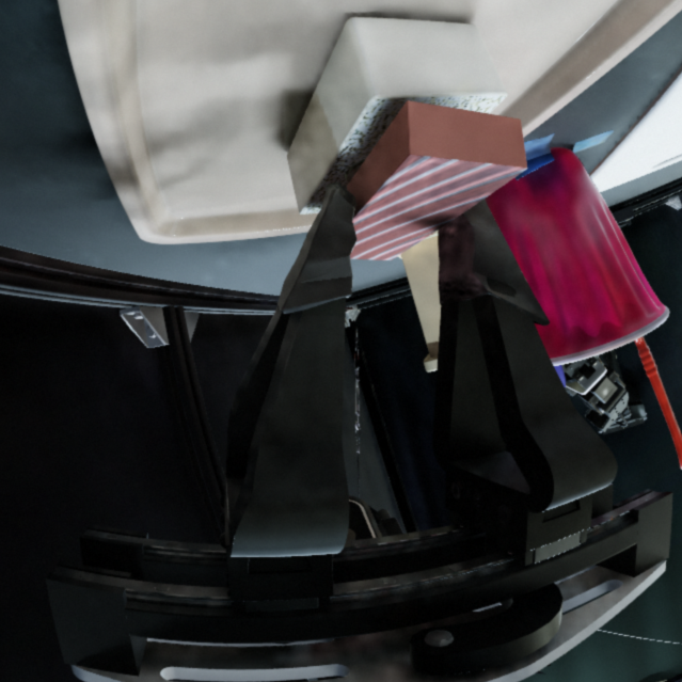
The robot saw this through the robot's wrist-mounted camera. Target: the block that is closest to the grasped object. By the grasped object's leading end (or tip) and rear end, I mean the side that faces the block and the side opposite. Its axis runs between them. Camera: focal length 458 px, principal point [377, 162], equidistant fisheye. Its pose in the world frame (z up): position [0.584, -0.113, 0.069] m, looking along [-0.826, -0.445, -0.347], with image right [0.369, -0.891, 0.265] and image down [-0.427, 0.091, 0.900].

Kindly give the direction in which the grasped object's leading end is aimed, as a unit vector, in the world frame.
[0.03, -0.24, -0.97]

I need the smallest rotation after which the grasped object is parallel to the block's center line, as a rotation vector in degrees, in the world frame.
[14, 2, 0]

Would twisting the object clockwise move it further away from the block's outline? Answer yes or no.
No

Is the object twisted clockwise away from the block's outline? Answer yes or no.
No

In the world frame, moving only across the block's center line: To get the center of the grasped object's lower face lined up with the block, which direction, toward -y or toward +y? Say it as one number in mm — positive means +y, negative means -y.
-3

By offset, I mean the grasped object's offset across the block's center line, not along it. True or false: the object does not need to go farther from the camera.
False

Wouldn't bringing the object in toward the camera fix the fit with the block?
No

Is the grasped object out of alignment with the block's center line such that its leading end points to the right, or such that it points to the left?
Right

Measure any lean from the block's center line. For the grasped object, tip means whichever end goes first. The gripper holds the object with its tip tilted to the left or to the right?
The tip is tilted to the right.

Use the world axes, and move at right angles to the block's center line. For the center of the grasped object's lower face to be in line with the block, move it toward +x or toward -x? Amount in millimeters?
-x, 7 mm

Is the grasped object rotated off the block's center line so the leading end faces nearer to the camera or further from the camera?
Further

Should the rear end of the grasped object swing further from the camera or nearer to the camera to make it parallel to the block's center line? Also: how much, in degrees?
Further, 5°
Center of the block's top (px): [387, 168]
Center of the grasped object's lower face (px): [395, 185]
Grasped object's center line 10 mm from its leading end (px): [397, 223]
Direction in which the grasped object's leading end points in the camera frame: [-0.03, -0.91, 0.42]
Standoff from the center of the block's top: 8 mm
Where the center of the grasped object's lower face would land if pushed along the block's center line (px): [387, 157]
